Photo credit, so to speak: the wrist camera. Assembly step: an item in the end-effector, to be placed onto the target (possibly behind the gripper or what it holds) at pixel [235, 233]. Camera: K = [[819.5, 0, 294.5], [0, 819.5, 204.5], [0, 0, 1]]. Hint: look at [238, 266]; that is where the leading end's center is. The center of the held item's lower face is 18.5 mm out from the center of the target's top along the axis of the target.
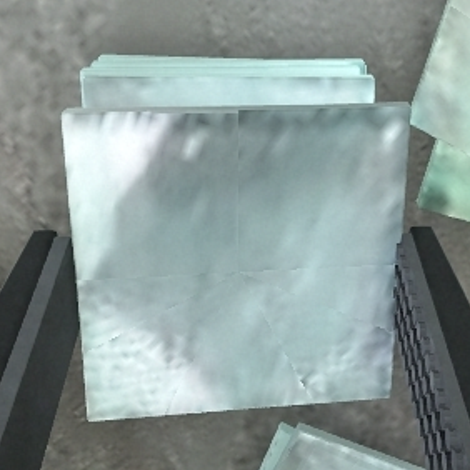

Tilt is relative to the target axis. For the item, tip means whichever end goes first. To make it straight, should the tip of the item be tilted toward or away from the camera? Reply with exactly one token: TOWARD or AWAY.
AWAY

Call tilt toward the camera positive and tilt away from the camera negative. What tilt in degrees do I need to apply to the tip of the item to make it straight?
-3.1°

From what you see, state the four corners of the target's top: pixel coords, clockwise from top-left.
[80, 76], [382, 76], [368, 368], [102, 374]

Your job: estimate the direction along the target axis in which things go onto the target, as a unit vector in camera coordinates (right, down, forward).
[-0.06, -0.33, 0.94]

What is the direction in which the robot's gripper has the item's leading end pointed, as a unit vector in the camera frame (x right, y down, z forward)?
[-0.04, -0.38, 0.92]

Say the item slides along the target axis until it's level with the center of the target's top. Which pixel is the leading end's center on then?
[238, 233]

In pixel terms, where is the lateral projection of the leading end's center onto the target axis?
[235, 266]

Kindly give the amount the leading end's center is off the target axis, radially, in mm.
0.8
